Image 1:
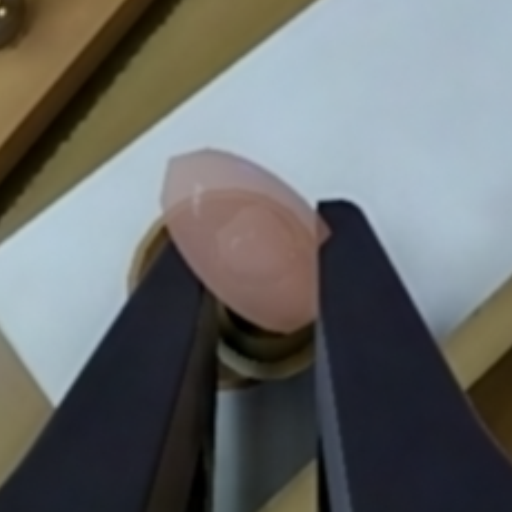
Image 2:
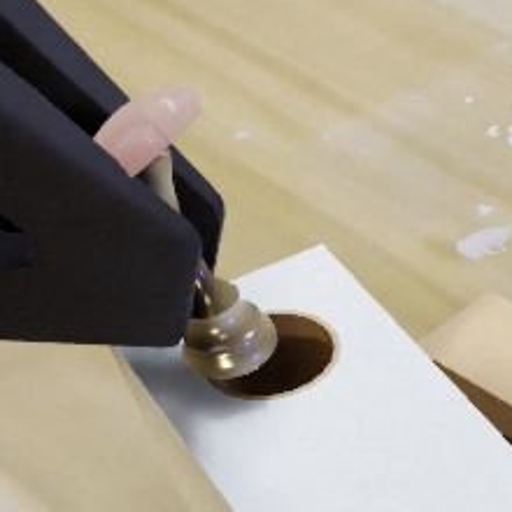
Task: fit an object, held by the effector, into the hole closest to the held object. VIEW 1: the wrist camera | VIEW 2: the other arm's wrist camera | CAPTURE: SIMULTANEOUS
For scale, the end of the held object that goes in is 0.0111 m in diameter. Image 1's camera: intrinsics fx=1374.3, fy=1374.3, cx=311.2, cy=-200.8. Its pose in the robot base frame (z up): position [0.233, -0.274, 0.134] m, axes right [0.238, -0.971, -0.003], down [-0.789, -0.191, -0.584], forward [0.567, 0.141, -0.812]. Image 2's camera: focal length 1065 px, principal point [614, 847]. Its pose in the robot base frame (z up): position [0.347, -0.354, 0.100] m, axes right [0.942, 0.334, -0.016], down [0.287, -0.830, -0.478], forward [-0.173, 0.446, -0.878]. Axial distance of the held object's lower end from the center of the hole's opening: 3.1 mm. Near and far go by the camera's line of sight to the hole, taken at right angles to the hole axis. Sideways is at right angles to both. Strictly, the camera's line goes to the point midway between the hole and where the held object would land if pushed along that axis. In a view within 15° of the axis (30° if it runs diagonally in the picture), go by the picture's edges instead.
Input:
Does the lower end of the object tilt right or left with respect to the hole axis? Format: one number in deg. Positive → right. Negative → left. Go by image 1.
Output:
1
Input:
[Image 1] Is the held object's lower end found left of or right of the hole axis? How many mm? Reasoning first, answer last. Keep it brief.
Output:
Lower end at [269, 307], hole at [226, 285]
Gap along the axis ≈ 3.1 mm
Pushed straight in, it lands at [270, 318]
Its miss has a component of 39.4 px right
Scale that way ≈ 11.7 px/mm
Offset = 39.4 / 11.7 = 3.4 mm
=> right, 3.4 mm
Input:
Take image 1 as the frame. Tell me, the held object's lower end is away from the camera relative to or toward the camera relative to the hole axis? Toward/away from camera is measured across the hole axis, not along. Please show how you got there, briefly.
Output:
Image 1: lower end at [269, 307], hole at [226, 285]
Image 2: lower end at [233, 350], hole at [271, 353]
Let g be the gap along the axis, d the offset away from image 1's camera, and s the offset to the right in image 1
s ≈ 3.4 mm
In image 1 it looks -2.5 mm out along the axis: 0.29 g + 0.96 d - 0.04 s = -2.5
In image 2 it looks 1.3 mm out along the axis: 0.82 g - 0.16 d - 0.54 s = 1.3
Solving: g = 3.2 mm, d = -3.4 mm
=> toward
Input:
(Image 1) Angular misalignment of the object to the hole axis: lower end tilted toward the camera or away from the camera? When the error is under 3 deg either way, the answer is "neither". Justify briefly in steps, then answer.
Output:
If it were straight, the object would be seen about 16° from end-on
It's seen about 10° from end-on
Its top leans 16 - 10 = 6° toward the camera, so its lower end points away from the camera
=> away
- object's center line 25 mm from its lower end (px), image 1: [257, 238]
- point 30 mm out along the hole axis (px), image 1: [202, 156]
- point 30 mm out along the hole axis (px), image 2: [182, 88]
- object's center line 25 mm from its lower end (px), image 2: [129, 128]
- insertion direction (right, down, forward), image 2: [0.02, 0.48, 0.88]
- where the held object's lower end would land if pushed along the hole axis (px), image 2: [241, 373]
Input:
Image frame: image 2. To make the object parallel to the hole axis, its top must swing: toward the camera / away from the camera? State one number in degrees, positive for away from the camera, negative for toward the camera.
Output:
-3
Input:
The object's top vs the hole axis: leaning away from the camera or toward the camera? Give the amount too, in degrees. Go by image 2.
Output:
away, 3 deg
